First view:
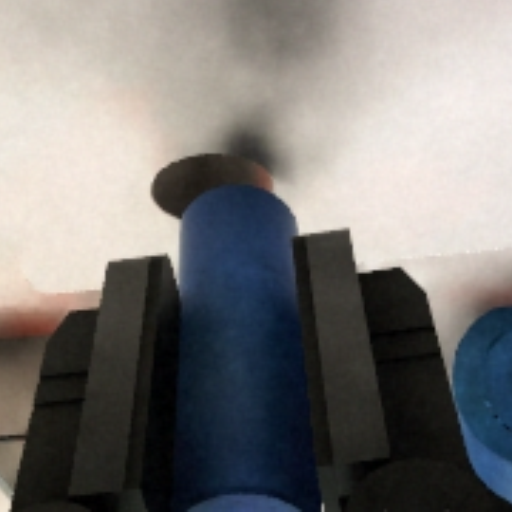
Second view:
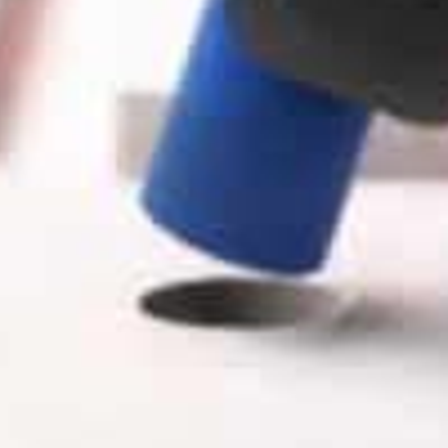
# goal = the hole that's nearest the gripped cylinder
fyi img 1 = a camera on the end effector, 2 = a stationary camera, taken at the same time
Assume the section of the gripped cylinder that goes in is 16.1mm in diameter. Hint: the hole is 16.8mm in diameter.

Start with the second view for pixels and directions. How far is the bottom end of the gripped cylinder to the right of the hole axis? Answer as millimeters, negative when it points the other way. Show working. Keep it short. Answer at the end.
Leading end at (228, 239), hole at (245, 301)
Gap along the axis ≈ 6.0 mm
Pushed straight in, it lands at (229, 312)
Its miss has a component of 16.3 px left
Scale that way ≈ 12.51 px/mm
Offset = 16.3 / 12.51 = 1.3 mm
Answer: -1.3

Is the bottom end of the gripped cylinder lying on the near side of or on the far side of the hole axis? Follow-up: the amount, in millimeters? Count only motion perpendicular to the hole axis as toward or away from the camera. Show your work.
The second view: leading end at (228, 239), hole at (245, 301)
The first view: leading end at (239, 229), hole at (212, 190)
Let g be the gap along the axis, d the offset away from the second view's camera, and s the offset to the right in the second view
s ≈ -1.3 mm
In the second view it looks 5.0 mm out along the axis: 0.97 g + 0.25 d = 5.0
In the first view it looks 3.5 mm across the axis (right is positive): -0.98 d - 0.21 s = 3.5
Solving: g = 6.0 mm, d = -3.3 mm
Answer: 3.3 mm to the near side

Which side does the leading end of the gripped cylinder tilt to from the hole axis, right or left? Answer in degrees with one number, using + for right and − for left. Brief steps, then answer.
Leading end at (228, 239)
10 mm back along its center line: (268, 124)
If it were straight, that would be at (227, 117)
The difference has a component of 40.5 px right
At about 12.6 px/mm, that's 40.5 / 12.6 = 3.2 mm
Its tail end leans asin(3.2 / 10) = 19° that way, so its leading end points left
Answer: -19

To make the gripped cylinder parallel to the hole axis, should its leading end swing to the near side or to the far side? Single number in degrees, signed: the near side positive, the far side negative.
3
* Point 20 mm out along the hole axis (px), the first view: (214, 321)
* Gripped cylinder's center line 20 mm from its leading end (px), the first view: (240, 334)
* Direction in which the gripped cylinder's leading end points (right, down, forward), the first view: [0.01, -0.54, 0.84]
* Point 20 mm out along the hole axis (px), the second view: (243, 58)
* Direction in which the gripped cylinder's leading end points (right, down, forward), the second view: [-0.30, 0.90, 0.31]
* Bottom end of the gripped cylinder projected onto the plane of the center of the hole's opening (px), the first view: (237, 192)
